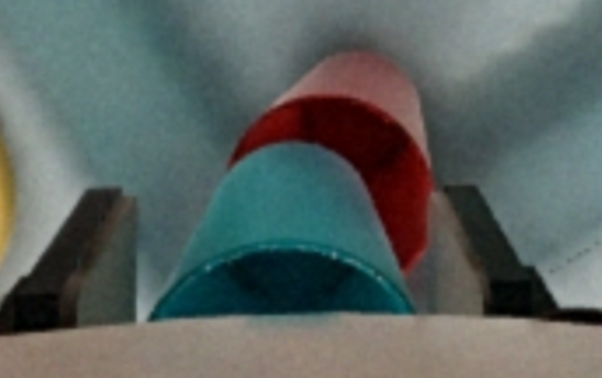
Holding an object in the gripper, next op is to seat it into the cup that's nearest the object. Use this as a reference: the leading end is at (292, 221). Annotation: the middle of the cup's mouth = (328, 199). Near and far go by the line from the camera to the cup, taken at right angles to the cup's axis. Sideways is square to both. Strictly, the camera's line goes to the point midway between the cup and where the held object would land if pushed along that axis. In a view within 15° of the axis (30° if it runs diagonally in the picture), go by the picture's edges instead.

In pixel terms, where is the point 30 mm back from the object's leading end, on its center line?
(287, 303)
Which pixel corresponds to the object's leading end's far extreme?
(263, 298)
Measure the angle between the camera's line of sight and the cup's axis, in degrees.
24 deg
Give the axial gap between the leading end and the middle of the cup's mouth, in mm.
6.3 mm
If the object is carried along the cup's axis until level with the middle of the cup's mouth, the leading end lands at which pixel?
(297, 208)
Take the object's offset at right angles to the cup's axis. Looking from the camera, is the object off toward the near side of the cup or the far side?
Far side
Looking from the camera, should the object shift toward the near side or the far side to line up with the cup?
Near side
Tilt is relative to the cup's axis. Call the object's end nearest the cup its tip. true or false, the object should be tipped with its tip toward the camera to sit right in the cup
true
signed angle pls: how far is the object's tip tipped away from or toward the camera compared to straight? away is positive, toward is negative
+3°
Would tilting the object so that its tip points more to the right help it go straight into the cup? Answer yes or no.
yes
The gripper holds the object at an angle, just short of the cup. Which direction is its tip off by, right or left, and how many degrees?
Left, 8 degrees
